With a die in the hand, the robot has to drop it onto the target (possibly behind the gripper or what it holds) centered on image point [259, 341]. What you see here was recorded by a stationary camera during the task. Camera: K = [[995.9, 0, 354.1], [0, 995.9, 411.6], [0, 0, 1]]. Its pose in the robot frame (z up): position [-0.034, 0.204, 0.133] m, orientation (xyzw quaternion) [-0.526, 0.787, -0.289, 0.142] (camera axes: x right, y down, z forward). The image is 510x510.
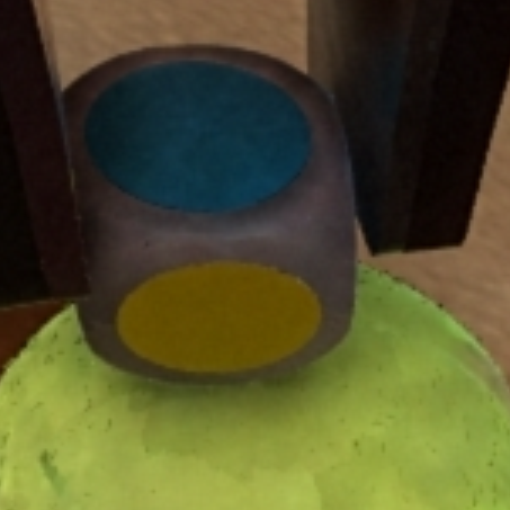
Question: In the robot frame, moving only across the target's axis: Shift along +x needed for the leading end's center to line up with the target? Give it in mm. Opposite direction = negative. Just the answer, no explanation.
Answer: -3.8

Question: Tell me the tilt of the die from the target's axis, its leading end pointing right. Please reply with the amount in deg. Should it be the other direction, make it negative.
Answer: -1

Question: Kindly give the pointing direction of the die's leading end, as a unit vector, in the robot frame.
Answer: [0.13, -0.03, -0.99]

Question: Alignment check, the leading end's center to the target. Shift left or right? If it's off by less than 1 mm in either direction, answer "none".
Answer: Right

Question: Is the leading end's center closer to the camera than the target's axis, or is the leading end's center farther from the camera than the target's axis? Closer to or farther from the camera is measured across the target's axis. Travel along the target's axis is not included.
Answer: Farther

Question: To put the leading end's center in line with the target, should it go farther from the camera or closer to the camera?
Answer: Closer

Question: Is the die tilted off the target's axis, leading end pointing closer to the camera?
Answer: No

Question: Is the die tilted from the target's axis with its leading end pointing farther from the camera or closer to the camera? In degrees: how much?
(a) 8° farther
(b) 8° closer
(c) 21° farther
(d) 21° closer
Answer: a
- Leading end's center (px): (213, 294)
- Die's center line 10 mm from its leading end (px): (210, 216)
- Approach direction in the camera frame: [-0.08, 0.60, 0.79]
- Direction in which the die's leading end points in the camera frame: [-0.10, 0.49, 0.86]
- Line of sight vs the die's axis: 36°
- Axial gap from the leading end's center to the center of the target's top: 3.1 mm
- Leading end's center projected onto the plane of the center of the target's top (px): (214, 319)
